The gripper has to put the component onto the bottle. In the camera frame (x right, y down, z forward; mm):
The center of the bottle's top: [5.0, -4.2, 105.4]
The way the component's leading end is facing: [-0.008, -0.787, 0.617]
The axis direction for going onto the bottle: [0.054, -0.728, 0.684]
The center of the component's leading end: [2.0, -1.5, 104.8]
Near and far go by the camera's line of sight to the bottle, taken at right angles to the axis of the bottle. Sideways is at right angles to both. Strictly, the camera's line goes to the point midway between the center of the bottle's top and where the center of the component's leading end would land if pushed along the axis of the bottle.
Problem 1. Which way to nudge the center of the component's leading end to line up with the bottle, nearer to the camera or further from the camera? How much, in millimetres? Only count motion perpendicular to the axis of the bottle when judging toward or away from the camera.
1 mm nearer
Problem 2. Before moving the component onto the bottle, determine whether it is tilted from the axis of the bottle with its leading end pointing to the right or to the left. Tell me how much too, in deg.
4° left
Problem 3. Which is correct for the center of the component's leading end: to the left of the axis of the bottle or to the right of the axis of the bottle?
left
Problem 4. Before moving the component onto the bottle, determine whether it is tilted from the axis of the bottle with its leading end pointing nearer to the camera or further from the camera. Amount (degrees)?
5° nearer
